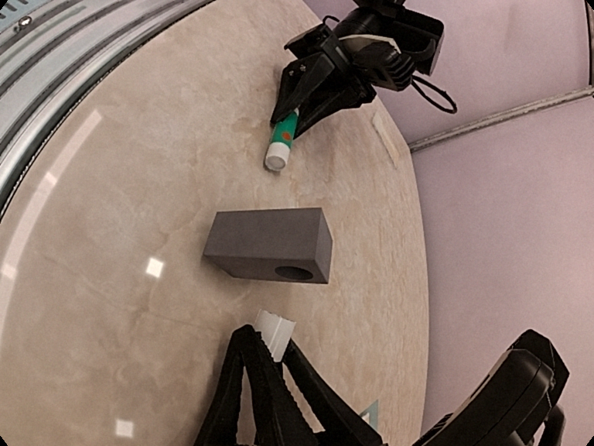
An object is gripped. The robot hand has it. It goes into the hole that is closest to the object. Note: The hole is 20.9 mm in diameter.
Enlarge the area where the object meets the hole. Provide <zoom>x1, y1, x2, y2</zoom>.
<zoom>210, 250, 350, 390</zoom>
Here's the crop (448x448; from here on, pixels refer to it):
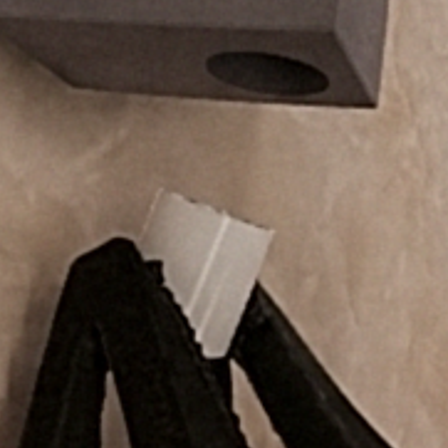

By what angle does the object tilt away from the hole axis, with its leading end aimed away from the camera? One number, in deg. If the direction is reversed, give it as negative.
-10

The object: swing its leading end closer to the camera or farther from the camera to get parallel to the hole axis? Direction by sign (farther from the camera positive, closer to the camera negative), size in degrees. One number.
10

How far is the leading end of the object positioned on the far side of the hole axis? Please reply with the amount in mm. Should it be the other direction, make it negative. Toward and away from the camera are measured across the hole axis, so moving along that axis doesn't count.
1.6

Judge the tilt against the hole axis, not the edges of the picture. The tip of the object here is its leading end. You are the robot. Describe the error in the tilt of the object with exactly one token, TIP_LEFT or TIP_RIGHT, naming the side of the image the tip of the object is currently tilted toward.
TIP_RIGHT

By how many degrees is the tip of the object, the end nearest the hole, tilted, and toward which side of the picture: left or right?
11° to the right

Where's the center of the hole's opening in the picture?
(267, 75)

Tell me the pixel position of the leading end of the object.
(216, 210)

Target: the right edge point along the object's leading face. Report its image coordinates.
(274, 231)

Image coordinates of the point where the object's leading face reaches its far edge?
(219, 209)

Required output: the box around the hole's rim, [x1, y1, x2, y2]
[205, 51, 329, 96]

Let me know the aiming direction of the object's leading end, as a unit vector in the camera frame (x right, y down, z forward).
[0.34, -0.88, 0.34]

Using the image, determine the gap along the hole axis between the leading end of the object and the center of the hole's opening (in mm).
23.5

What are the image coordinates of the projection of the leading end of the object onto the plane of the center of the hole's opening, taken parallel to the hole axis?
(241, 73)

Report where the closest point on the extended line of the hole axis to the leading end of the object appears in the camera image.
(243, 213)
